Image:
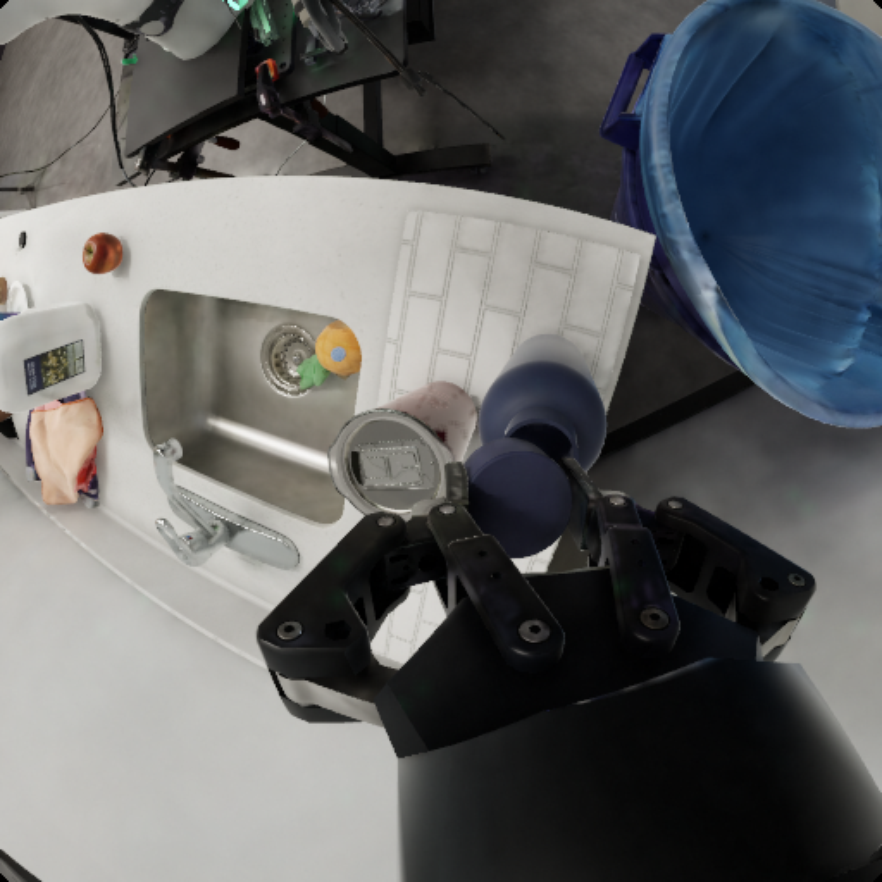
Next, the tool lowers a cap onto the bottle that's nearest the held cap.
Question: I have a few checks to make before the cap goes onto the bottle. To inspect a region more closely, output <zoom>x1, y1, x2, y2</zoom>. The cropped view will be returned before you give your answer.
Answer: <zoom>380, 340, 620, 580</zoom>
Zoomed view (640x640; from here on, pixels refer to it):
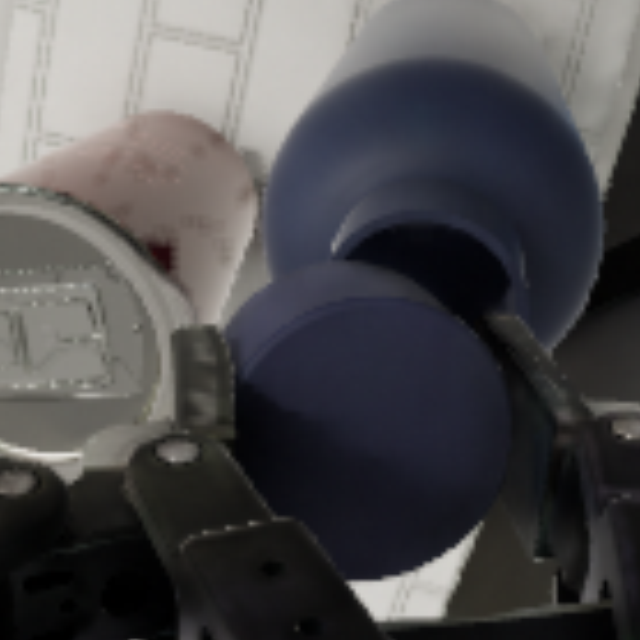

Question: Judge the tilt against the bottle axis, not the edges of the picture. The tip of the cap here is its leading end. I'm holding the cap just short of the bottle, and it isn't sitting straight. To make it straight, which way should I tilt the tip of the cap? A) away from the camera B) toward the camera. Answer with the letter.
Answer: B

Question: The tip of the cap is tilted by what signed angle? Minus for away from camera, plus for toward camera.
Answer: -11°

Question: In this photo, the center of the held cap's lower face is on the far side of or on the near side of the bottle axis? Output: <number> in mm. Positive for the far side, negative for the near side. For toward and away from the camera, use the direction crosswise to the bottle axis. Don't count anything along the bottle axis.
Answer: 9.1

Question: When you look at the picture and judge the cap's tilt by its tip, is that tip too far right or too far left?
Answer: The tip is too far left.

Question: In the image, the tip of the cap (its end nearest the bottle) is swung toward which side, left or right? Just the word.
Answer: left

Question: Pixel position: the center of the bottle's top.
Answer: (421, 312)

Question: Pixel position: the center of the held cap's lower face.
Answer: (337, 389)

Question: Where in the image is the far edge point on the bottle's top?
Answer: (401, 407)

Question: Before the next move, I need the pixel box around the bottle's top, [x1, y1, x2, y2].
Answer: [315, 208, 529, 408]

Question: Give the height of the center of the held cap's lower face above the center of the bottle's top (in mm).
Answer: 17.1

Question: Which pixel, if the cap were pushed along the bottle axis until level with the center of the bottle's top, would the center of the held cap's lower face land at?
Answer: (349, 347)

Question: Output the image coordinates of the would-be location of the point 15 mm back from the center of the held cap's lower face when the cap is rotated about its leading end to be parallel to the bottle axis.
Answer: (325, 432)

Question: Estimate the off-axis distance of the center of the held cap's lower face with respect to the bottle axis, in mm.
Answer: 14.3
